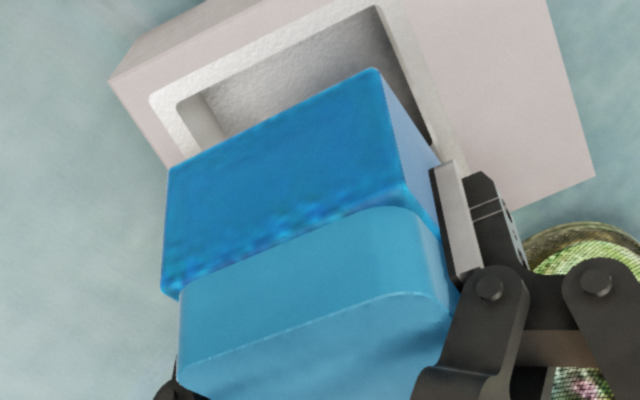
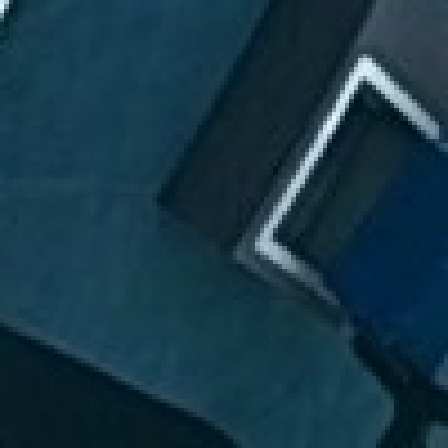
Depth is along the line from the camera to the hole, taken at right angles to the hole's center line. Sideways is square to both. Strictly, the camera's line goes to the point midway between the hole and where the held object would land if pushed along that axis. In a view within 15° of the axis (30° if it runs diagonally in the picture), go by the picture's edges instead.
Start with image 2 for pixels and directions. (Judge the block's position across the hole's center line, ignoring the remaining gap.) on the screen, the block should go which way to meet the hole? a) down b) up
b
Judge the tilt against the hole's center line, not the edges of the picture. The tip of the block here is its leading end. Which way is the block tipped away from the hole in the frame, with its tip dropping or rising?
rising
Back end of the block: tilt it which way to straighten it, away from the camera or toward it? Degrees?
Toward the camera, 21°
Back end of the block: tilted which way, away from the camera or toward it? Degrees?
Away from the camera, 21°
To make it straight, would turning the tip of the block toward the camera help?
No
